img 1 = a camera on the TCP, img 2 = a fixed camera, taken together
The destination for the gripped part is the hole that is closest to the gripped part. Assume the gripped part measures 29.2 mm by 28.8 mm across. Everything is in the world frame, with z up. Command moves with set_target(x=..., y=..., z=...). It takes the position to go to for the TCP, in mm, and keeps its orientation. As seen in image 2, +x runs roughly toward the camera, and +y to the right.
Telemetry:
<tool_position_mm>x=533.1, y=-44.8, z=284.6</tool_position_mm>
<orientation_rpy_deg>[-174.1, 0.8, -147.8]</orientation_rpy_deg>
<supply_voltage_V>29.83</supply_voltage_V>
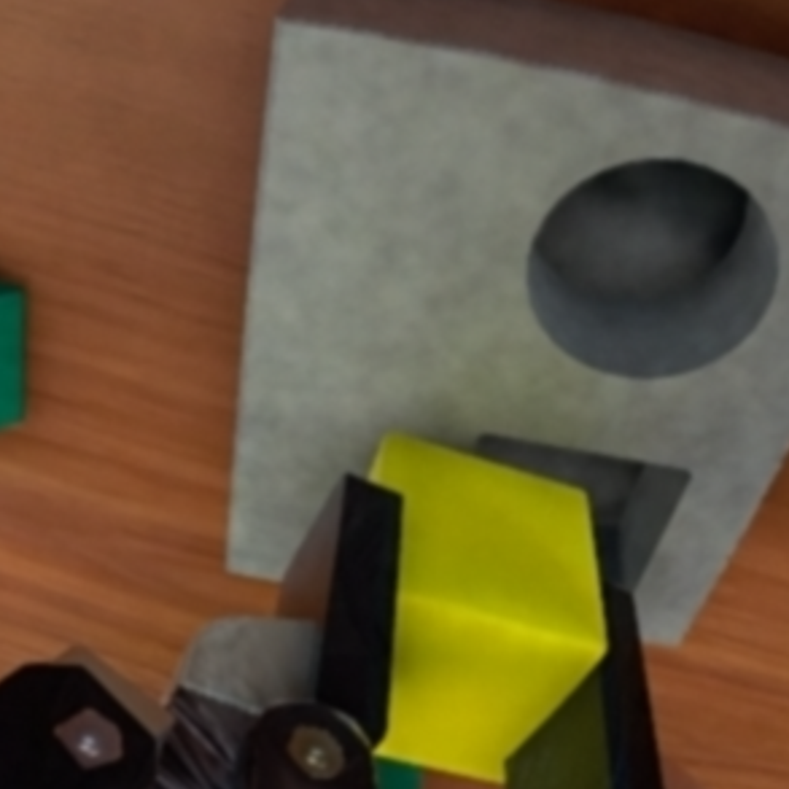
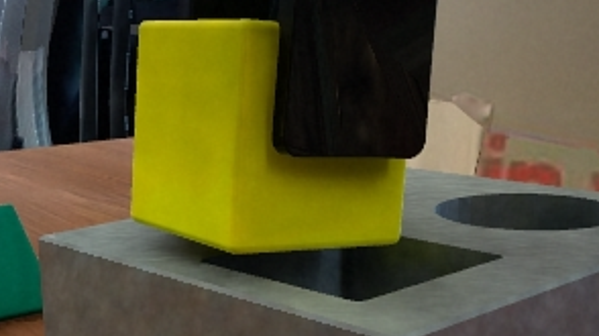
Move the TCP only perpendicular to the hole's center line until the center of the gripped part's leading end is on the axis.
set_target(x=540.5, y=-31.8, z=284.6)
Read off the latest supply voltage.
29.83 V
